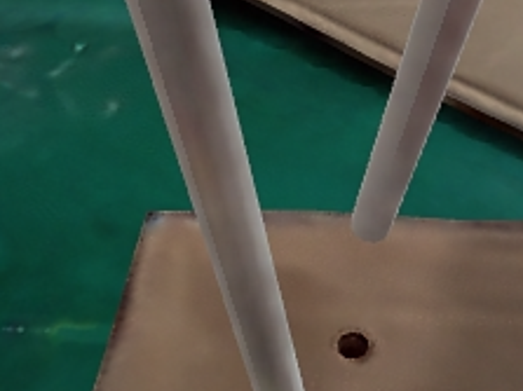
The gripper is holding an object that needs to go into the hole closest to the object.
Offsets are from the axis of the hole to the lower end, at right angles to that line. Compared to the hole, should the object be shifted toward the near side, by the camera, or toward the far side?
Toward the near side, 1 mm.
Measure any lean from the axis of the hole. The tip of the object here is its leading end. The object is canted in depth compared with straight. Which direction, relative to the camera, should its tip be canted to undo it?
Toward the camera
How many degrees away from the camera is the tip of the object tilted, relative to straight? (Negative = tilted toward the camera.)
12°
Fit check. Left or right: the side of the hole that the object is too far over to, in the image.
Right
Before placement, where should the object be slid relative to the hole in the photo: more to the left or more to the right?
It should be slid more to the left.
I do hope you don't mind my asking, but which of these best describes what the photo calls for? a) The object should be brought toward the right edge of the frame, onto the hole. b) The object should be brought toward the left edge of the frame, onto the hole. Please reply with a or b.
b
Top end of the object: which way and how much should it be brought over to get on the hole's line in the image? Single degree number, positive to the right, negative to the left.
-11°
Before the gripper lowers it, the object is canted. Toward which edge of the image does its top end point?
Right
